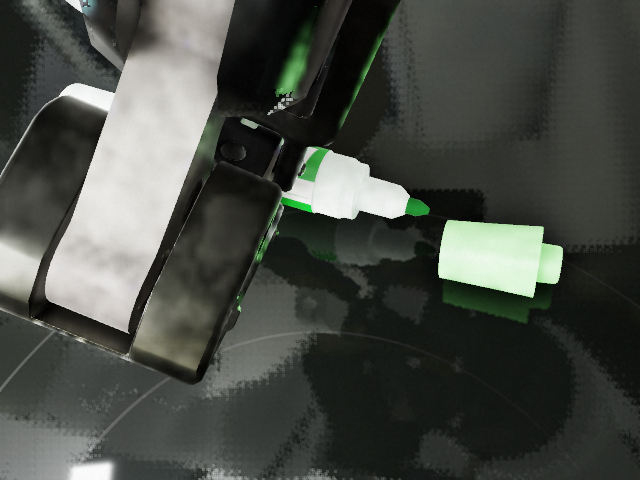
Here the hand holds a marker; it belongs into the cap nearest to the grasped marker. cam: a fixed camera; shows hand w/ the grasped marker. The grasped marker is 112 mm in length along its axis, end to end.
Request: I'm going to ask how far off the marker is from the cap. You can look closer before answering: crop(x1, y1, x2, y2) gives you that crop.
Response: crop(310, 120, 520, 330)
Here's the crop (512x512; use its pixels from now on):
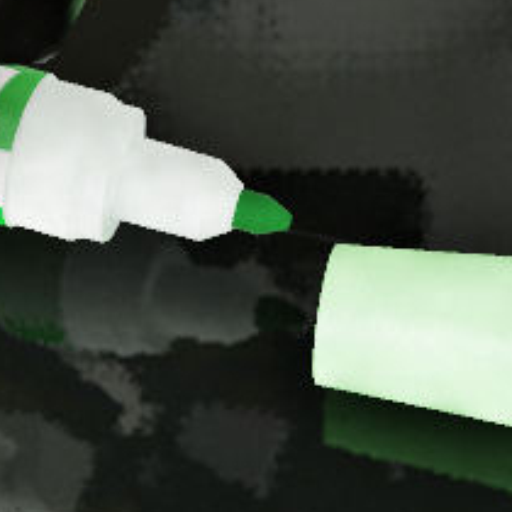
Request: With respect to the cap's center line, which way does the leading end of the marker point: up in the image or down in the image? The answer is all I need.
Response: Down
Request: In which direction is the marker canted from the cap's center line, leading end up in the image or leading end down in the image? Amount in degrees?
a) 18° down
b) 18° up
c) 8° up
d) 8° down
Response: d
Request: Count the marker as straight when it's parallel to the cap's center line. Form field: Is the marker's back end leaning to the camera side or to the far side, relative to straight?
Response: The back end leans 6° to the camera side.
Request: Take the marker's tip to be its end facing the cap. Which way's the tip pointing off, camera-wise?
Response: Away from the camera.
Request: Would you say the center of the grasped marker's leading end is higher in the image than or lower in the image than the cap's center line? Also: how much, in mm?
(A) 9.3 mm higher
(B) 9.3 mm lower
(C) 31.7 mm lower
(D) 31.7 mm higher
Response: A
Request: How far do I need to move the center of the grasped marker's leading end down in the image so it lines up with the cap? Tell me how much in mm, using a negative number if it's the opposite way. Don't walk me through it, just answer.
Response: 9.3
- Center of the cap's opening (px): (327, 314)
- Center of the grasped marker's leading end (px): (290, 222)
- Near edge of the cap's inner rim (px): (318, 315)
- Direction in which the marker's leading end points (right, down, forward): [0.93, 0.28, -0.22]
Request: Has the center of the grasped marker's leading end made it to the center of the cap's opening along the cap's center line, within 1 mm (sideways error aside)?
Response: No
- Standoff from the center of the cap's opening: 5.4 mm
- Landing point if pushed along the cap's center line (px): (340, 228)
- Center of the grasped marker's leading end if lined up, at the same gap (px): (276, 307)
